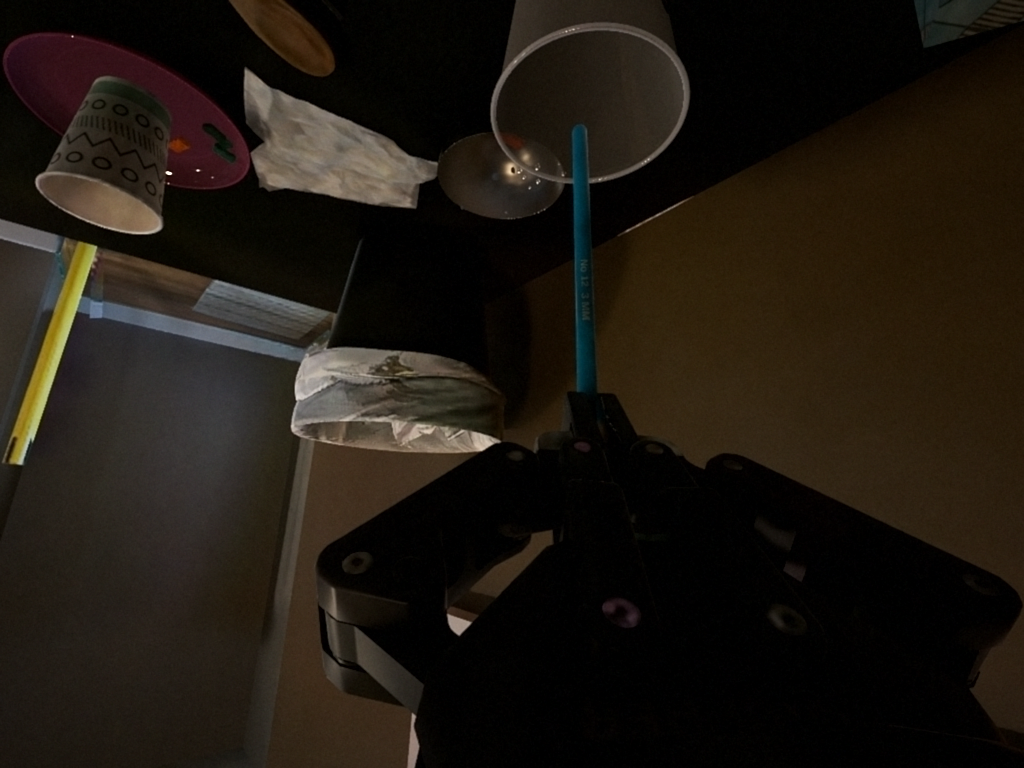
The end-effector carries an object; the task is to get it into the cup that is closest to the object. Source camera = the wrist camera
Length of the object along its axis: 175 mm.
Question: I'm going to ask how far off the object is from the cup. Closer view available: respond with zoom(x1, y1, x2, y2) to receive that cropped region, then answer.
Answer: zoom(340, 0, 730, 390)
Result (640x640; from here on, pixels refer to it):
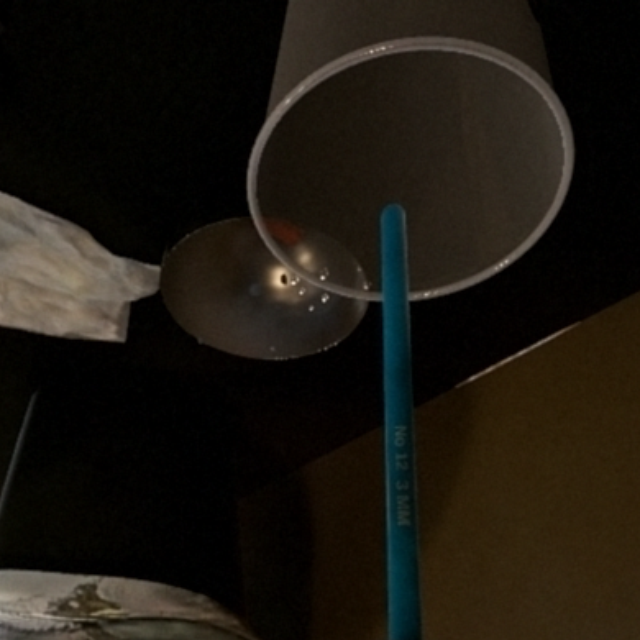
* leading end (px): (393, 213)
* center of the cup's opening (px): (405, 197)
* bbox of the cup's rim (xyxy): [255, 51, 564, 297]
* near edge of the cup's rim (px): (407, 50)
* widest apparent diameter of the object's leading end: 24 px
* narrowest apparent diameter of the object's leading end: 21 px
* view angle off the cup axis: 46 degrees
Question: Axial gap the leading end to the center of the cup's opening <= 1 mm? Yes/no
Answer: no
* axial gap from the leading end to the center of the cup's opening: 5.8 mm
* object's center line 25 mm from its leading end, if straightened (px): (392, 283)
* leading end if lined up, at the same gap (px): (405, 212)
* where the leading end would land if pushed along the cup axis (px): (393, 198)
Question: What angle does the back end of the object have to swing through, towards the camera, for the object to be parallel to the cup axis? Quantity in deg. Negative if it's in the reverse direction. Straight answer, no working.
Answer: -12
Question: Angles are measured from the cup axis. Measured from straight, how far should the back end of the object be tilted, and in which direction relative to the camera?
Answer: 12°, away from the camera
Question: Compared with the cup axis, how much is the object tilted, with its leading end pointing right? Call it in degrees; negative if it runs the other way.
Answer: -1
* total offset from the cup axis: 3.8 mm
